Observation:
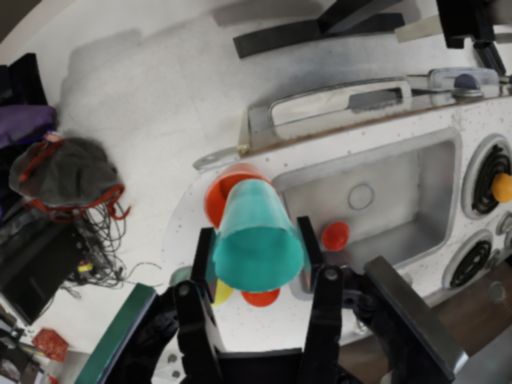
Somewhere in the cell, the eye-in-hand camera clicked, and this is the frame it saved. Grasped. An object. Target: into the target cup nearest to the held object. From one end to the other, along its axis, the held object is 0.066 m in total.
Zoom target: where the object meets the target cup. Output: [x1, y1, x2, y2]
[130, 120, 310, 300]
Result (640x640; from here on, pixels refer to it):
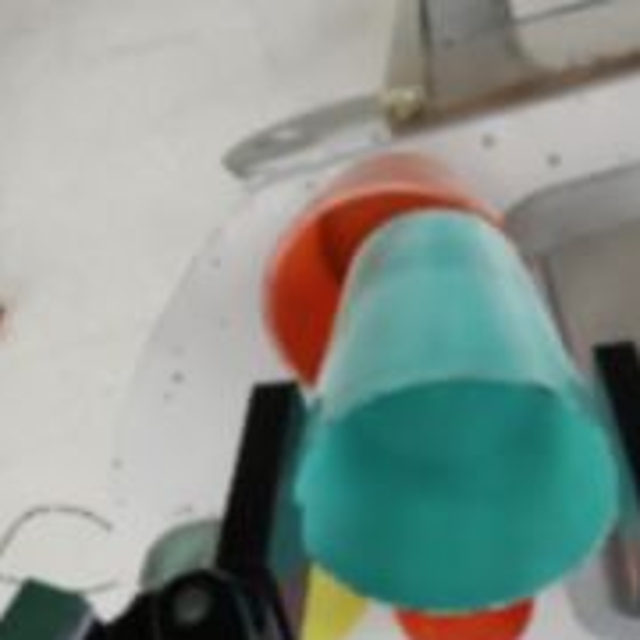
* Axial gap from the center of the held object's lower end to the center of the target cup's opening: 0.11 cm

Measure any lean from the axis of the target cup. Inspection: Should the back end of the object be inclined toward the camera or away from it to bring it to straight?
The back end should be inclined 2° toward the camera.

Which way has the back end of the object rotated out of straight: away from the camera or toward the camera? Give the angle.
Away from the camera, 2°
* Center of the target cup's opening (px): (397, 311)
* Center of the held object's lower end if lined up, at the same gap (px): (396, 313)
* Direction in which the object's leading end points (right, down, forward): [-0.06, -0.45, 0.89]
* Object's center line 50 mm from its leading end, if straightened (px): (444, 430)

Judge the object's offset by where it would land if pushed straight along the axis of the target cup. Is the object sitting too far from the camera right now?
No

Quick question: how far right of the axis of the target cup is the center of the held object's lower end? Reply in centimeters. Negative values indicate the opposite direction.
0.82
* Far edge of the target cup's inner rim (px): (400, 415)
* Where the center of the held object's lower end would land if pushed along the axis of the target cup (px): (435, 285)
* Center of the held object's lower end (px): (435, 287)
